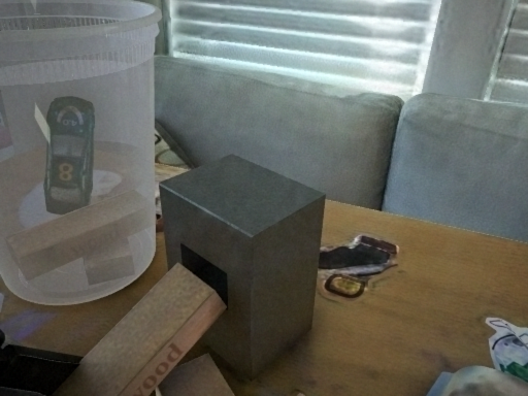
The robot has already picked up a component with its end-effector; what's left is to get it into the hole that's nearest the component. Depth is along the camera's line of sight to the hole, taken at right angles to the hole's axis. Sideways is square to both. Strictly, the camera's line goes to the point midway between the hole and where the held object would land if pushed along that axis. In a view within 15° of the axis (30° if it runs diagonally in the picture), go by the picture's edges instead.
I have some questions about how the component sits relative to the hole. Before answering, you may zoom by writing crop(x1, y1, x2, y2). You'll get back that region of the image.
crop(40, 166, 270, 396)
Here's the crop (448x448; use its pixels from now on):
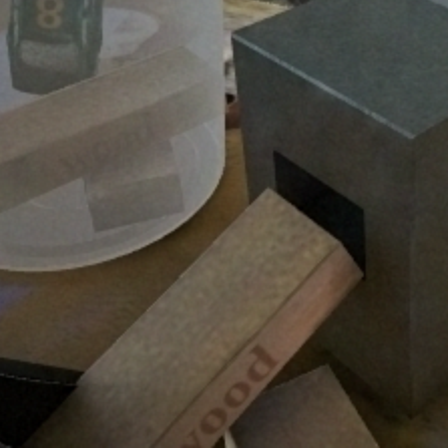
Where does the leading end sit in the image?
[316, 230]
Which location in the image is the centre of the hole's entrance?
[318, 214]
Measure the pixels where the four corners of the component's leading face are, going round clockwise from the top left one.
[268, 185], [340, 241], [365, 275], [294, 219]
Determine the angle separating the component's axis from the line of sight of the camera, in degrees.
83°
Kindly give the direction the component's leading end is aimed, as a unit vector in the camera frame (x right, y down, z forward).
[0.65, -0.68, 0.35]
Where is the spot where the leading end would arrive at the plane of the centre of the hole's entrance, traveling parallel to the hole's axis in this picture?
[332, 219]
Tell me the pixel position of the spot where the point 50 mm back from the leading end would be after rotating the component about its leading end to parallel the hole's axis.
[98, 364]
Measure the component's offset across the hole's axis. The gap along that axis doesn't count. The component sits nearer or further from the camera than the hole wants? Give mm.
Nearer, 4.3 mm.
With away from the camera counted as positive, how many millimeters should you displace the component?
4.3 mm
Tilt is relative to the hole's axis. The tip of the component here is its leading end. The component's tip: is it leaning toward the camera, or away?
toward
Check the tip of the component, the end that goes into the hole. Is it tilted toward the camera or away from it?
Toward the camera
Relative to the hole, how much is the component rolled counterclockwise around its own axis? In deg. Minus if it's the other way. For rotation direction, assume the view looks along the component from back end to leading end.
0
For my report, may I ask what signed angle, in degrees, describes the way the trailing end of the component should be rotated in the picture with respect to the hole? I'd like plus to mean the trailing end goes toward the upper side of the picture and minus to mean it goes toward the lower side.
+16°
